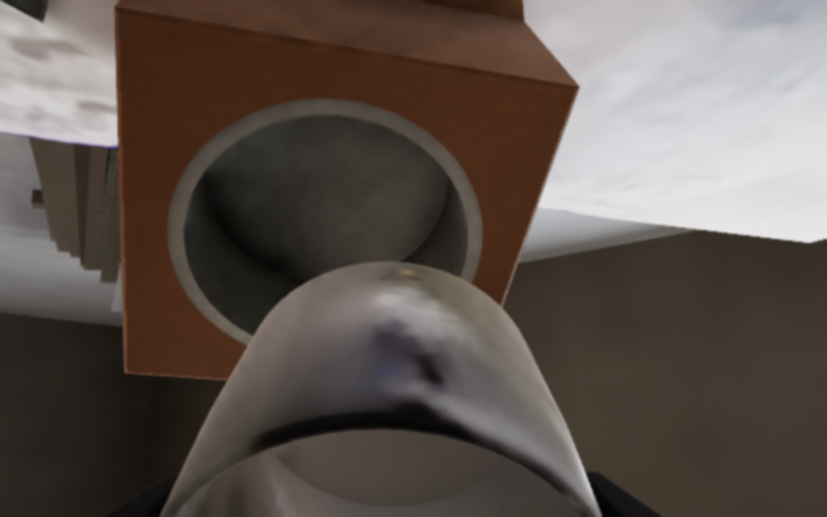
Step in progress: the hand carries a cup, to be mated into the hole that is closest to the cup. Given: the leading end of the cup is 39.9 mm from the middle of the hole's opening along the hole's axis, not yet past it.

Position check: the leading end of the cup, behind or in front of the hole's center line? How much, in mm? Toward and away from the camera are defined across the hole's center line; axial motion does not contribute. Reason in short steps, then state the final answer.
Leading end at (391, 390), hole at (331, 247)
Gap along the axis ≈ 39.9 mm
Pushed straight in, it lands at (377, 274)
Its miss has a component of 29.8 px away from the viewer
Scale that way ≈ 3.37 px/mm
Offset = 29.8 / 3.37 = 8.8 mm
Answer: 8.8 mm behind
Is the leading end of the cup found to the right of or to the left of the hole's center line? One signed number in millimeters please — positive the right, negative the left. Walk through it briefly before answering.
Leading end at (391, 390), hole at (331, 247)
Gap along the axis ≈ 39.9 mm
Pushed straight in, it lands at (377, 274)
Its miss has a component of 43.6 px to the right
Scale that way ≈ 4.12 px/mm
Offset = 43.6 / 4.12 = 10.6 mm
Answer: 10.6
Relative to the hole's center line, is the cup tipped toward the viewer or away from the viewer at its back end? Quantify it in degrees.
11 deg toward
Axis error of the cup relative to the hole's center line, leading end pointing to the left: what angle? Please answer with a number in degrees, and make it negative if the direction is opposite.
-5
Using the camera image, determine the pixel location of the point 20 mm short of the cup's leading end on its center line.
(389, 457)
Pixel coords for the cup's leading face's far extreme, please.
(395, 502)
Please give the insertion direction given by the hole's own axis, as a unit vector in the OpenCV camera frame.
[-0.11, -0.57, 0.82]
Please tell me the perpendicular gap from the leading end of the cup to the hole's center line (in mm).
13.8
